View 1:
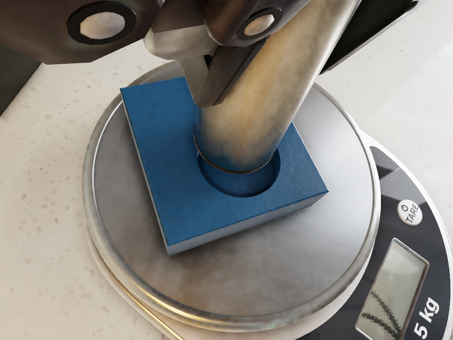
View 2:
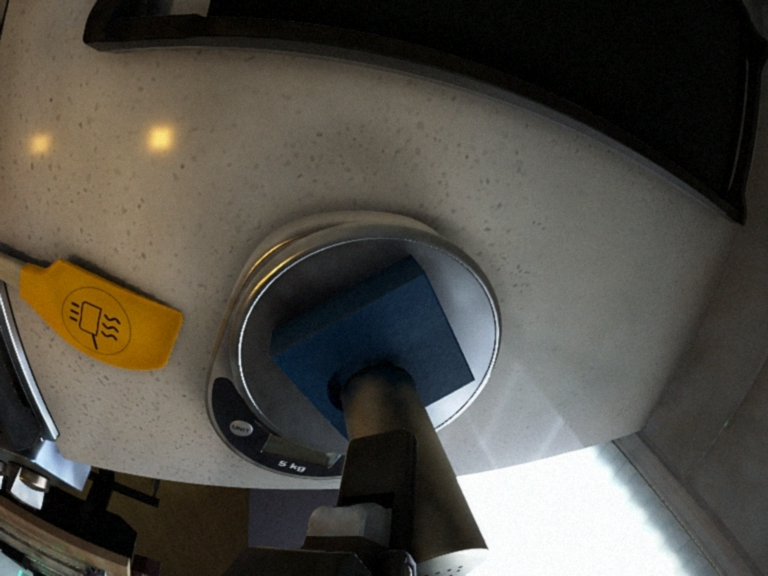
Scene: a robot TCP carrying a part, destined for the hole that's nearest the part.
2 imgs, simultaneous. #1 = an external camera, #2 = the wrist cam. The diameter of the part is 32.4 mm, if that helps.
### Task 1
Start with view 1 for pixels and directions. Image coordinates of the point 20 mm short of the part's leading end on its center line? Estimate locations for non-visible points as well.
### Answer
(245, 105)
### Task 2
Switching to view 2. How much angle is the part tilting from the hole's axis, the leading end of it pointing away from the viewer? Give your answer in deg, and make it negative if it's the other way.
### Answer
1
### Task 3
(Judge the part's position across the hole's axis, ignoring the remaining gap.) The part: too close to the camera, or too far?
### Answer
Too close
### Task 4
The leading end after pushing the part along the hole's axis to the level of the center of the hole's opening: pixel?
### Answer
(374, 381)
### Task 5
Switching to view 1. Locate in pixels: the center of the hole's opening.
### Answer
(239, 157)
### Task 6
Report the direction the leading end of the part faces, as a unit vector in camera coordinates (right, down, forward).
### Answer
[-0.14, 0.42, 0.89]
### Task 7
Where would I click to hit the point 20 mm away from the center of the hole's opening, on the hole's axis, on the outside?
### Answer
(250, 131)
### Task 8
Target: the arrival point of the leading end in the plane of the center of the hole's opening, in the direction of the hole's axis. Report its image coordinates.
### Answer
(231, 147)
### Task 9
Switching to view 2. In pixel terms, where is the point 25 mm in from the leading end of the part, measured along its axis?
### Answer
(391, 436)
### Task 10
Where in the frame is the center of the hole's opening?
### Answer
(365, 388)
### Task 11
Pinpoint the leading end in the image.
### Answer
(378, 393)
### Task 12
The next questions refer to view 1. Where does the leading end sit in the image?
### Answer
(235, 136)
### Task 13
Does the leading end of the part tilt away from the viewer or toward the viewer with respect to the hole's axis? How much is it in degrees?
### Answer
0°
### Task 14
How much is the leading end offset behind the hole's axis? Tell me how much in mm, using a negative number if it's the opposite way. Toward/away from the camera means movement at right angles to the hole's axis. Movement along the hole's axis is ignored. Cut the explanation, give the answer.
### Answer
3.3
